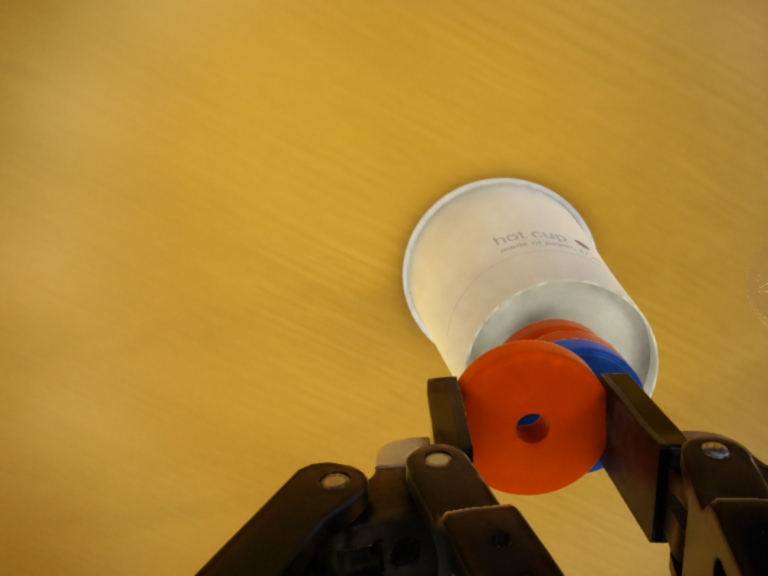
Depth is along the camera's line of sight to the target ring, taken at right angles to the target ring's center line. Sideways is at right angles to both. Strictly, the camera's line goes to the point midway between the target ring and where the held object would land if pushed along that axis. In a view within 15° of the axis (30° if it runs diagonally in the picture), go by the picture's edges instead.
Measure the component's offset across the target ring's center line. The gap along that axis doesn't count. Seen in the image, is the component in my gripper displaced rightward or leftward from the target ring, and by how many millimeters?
Leftward, 11 mm
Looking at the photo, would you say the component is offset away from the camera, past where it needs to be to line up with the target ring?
No
